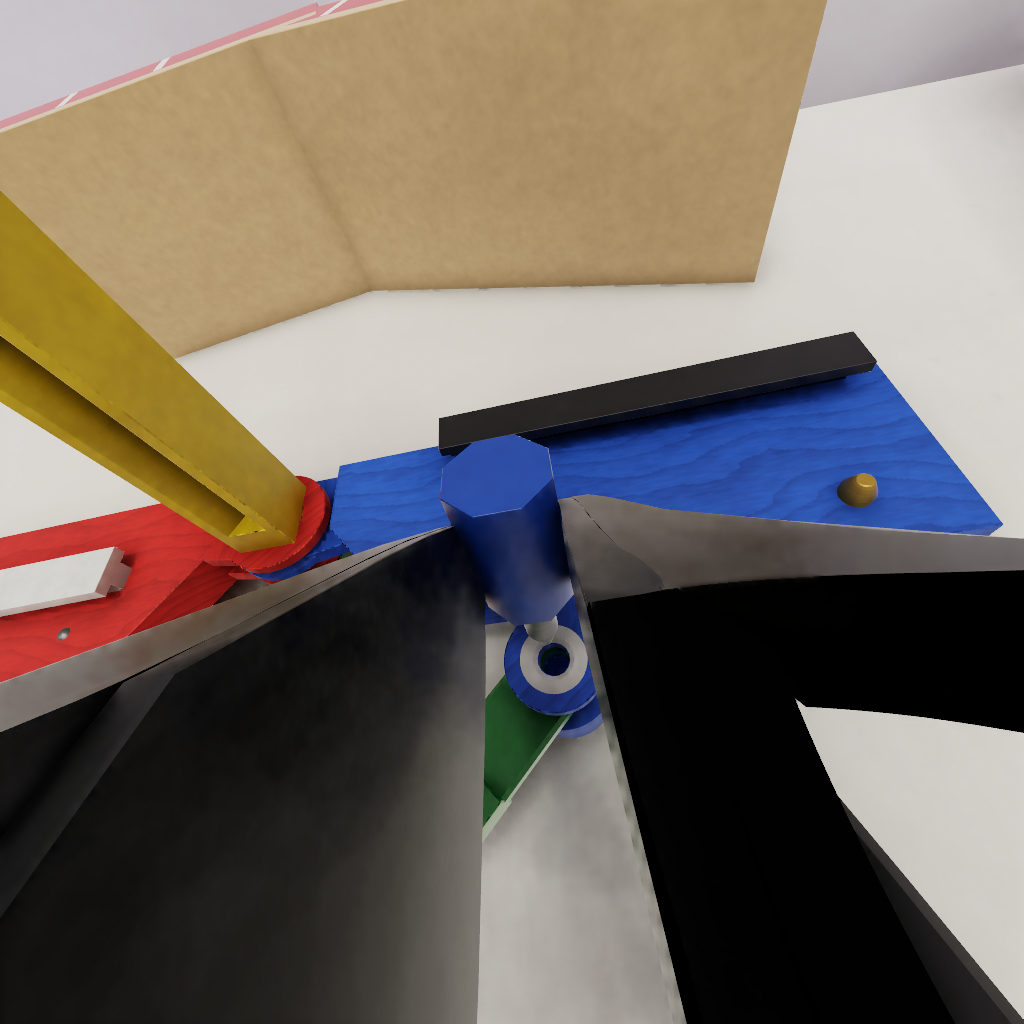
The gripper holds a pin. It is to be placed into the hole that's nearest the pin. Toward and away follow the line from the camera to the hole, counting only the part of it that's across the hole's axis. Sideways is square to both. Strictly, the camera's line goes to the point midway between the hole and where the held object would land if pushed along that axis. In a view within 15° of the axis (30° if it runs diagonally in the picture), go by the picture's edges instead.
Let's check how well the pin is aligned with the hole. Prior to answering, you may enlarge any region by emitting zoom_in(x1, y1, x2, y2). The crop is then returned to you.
zoom_in(460, 550, 630, 720)
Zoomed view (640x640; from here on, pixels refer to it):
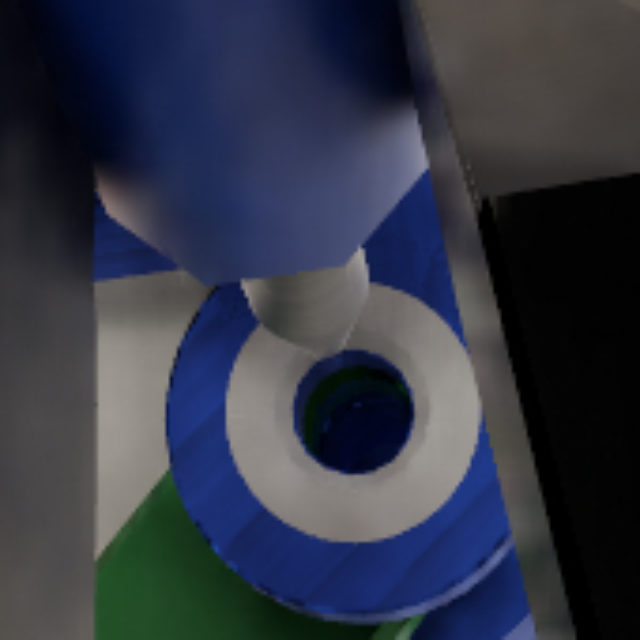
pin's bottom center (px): [324, 340]
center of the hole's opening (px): [351, 407]
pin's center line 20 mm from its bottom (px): [270, 163]
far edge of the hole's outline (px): [320, 345]
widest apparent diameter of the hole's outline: 141 px
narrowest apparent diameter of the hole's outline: 136 px
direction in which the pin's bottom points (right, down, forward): [0.19, 0.66, 0.72]
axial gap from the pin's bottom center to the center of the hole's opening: 6.8 mm
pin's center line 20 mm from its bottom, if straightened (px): [269, 227]
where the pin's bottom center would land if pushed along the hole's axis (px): [339, 371]
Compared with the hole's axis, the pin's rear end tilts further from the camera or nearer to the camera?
further
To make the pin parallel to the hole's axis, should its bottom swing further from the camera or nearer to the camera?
further
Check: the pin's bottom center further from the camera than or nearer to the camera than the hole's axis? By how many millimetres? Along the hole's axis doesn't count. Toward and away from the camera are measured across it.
2.3 mm further
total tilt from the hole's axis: 10°
